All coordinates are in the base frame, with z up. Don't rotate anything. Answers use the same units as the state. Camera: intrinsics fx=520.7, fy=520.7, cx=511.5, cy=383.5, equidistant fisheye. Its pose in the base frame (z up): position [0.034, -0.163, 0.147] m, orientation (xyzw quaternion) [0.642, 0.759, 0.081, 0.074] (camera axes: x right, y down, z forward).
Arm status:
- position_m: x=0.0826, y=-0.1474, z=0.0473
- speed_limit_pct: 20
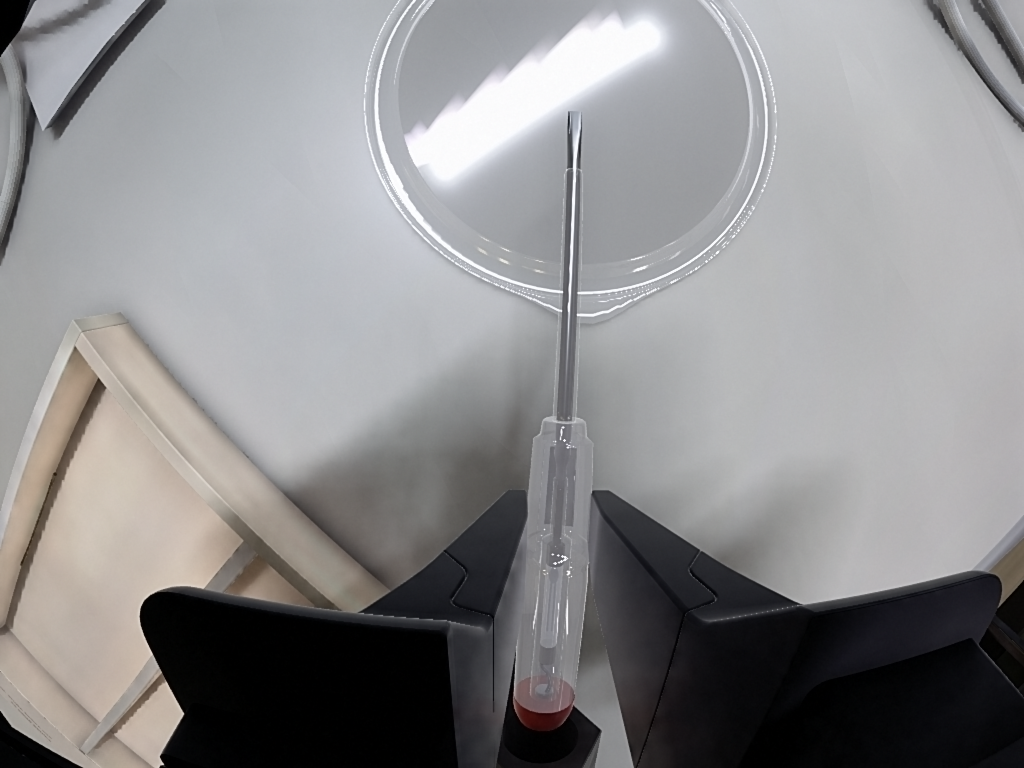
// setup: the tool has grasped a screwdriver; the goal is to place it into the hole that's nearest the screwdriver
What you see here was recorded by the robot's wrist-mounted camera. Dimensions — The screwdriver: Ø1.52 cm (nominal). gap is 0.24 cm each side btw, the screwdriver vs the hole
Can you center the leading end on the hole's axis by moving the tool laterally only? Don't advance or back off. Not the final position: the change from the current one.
x=0.0000, y=-0.0001, z=0.0005
